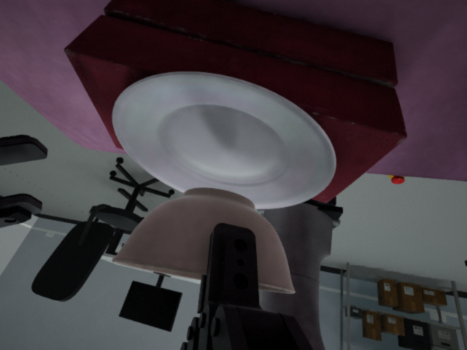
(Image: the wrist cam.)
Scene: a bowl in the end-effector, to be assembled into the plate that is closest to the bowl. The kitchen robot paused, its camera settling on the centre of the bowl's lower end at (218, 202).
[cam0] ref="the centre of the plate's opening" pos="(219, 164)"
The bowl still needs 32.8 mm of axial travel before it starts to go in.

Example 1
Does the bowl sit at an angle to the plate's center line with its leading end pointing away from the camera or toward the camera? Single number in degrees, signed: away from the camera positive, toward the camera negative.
-3.0

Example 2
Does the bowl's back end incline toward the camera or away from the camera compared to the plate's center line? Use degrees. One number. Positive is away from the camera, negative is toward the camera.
3.0

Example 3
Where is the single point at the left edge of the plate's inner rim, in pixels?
(120, 135)

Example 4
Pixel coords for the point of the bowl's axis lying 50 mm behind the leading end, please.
(205, 271)

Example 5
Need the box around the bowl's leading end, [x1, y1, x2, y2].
[182, 187, 255, 214]

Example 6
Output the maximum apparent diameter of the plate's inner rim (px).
214 px

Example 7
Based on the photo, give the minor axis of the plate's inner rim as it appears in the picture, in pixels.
115 px

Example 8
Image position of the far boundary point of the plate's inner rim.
(210, 200)

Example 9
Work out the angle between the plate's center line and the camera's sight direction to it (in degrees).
59.5 degrees

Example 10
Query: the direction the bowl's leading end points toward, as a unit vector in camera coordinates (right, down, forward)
[0.15, -0.89, 0.43]

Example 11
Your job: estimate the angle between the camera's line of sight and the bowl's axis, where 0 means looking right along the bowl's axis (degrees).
71.3 degrees

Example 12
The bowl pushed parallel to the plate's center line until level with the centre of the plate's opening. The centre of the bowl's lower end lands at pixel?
(228, 167)

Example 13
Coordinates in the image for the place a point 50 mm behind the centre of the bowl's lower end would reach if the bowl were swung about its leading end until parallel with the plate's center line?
(200, 269)

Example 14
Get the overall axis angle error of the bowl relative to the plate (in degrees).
5.3 degrees
